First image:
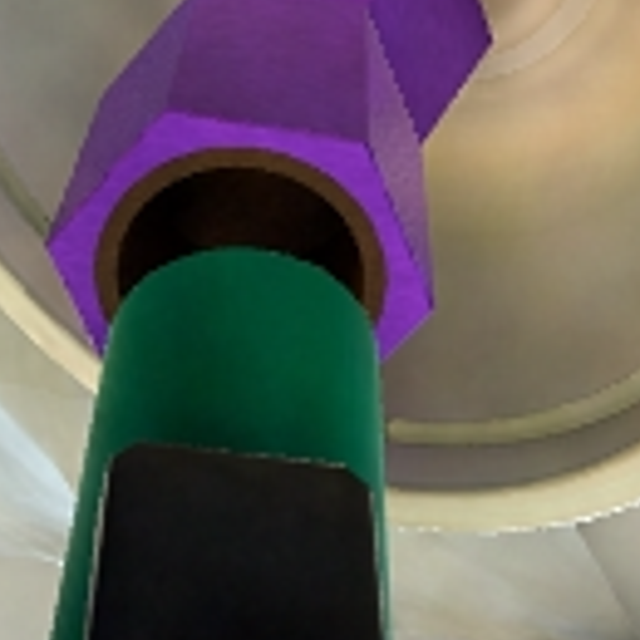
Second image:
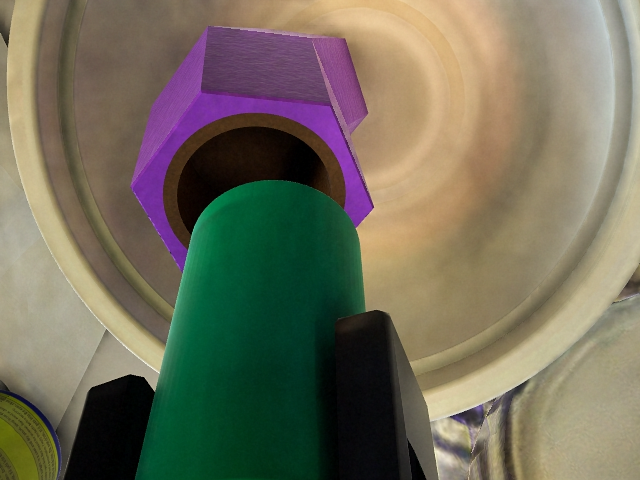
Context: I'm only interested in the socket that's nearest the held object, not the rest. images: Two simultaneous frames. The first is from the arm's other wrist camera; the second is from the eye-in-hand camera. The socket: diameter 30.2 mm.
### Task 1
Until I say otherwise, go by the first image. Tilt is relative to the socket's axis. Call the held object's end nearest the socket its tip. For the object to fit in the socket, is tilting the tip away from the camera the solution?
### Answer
Yes

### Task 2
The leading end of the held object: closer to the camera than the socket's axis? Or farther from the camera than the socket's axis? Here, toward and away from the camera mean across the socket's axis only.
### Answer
Closer

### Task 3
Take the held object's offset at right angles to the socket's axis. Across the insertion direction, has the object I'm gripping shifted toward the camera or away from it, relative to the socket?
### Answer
It has shifted toward the camera.

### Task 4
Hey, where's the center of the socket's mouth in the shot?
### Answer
(240, 278)

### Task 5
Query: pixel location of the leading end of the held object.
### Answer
(242, 356)

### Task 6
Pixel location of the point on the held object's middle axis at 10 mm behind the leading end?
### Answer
(237, 421)

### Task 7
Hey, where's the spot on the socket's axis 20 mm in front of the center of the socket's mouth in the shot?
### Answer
(226, 376)

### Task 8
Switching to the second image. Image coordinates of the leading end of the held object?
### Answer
(275, 251)

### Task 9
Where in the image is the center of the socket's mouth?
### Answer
(255, 198)

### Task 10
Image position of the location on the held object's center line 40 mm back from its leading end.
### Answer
(263, 431)

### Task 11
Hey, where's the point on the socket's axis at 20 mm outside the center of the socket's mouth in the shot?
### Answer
(258, 251)

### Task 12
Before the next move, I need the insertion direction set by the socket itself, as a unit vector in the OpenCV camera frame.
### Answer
[-0.10, -0.50, 0.86]

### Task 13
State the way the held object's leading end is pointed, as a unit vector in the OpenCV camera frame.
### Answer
[-0.01, -0.57, 0.82]

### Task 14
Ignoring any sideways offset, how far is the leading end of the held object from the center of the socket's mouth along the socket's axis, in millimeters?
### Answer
19.9 mm

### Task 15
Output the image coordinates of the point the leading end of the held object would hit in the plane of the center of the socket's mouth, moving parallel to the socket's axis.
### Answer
(271, 199)

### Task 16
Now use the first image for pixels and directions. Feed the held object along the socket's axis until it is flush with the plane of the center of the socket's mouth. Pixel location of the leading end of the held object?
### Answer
(254, 260)
